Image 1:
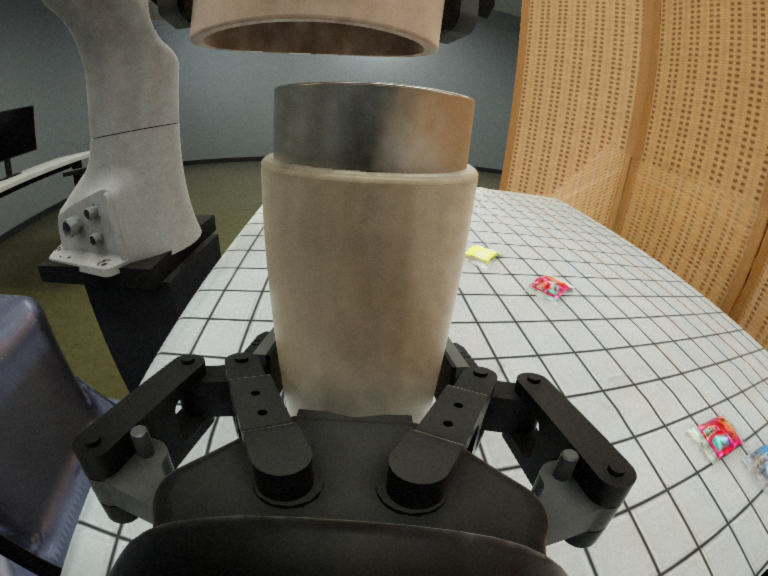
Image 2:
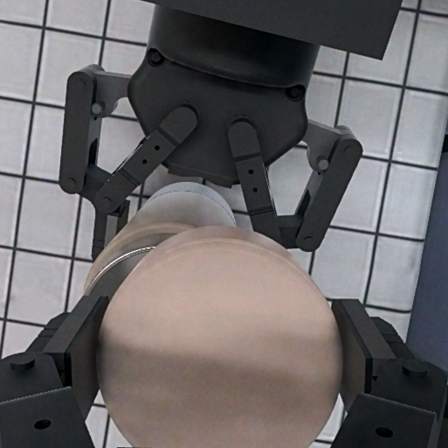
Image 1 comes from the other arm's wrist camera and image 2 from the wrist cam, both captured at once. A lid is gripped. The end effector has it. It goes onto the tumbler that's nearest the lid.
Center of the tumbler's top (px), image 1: (375, 89)
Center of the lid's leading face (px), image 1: (313, 42)
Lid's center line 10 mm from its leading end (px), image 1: (317, 7)
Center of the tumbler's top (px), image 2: (162, 330)
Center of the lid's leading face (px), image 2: (219, 330)
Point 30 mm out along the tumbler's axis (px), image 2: (152, 372)
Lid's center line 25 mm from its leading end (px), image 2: (218, 363)
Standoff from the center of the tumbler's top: 12.3 mm
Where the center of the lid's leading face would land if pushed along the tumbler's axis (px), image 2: (219, 316)
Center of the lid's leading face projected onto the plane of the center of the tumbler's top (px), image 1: (311, 86)

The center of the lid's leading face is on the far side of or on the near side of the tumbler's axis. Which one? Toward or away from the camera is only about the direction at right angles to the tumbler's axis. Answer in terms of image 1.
Near side

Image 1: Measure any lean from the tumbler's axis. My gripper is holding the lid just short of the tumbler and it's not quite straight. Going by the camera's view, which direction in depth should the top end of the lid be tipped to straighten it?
Away from the camera

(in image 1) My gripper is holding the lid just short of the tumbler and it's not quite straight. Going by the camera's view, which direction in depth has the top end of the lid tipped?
Toward the camera

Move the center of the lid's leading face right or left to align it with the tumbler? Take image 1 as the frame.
Right

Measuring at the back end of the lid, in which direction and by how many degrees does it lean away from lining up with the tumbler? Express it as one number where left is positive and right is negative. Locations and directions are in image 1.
-2°
